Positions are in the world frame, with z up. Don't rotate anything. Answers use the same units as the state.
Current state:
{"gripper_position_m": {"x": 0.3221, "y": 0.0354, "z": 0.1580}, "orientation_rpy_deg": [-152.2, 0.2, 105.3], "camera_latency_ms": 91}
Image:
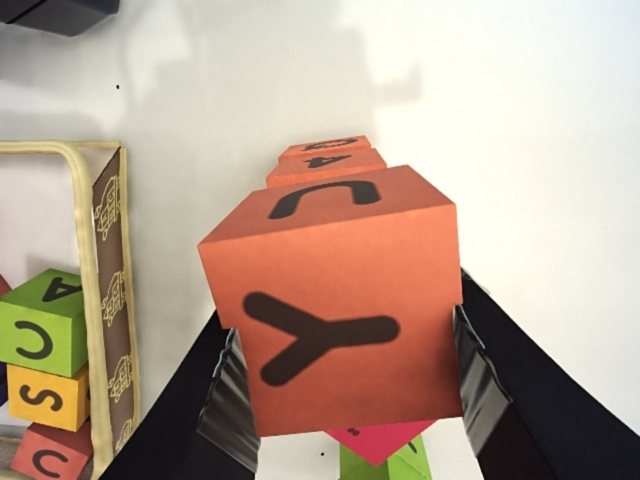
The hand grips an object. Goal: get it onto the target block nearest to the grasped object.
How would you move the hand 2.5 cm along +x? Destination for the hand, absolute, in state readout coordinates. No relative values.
{"x": 0.3471, "y": 0.0354, "z": 0.1580}
